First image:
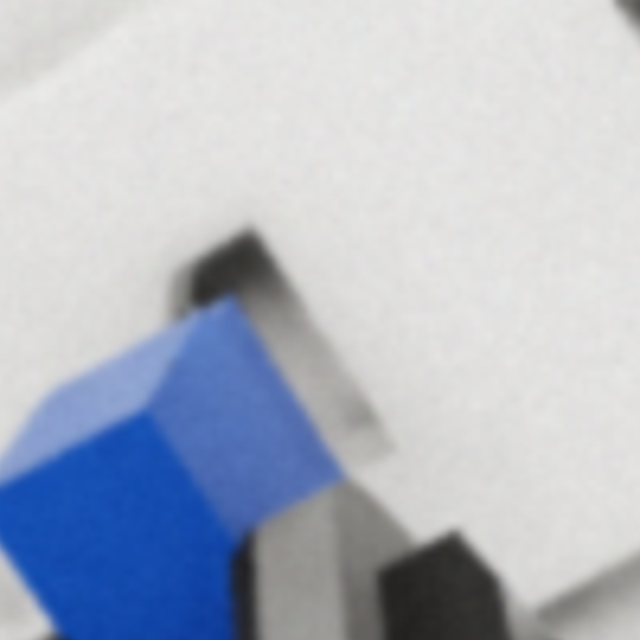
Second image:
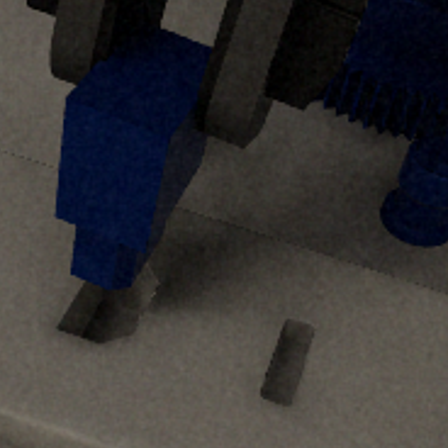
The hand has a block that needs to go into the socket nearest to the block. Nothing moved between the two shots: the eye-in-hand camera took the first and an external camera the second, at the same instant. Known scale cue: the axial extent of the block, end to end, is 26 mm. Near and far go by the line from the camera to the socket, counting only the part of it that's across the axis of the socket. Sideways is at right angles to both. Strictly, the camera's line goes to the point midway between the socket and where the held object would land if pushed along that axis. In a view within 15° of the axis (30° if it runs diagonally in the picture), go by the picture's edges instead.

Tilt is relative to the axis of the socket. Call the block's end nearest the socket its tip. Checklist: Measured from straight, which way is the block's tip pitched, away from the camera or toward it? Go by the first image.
The tip is pitched 3.9° toward the camera.

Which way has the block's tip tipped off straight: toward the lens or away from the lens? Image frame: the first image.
Toward the lens, by 3.9°.

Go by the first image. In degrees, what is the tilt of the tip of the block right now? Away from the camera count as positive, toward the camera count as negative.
-3.9°

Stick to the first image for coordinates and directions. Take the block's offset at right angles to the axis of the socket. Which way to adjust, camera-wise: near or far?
Near.

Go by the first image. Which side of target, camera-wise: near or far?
Far.
